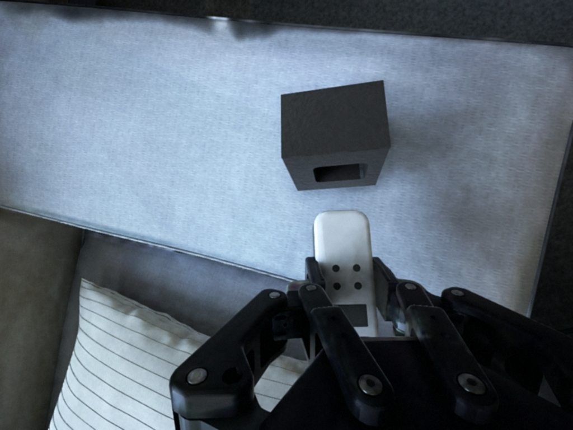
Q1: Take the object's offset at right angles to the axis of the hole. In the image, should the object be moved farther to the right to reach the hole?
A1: Yes
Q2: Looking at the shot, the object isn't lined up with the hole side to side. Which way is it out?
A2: Left
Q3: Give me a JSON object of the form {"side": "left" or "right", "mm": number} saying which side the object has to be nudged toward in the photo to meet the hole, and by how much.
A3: {"side": "right", "mm": 2.9}
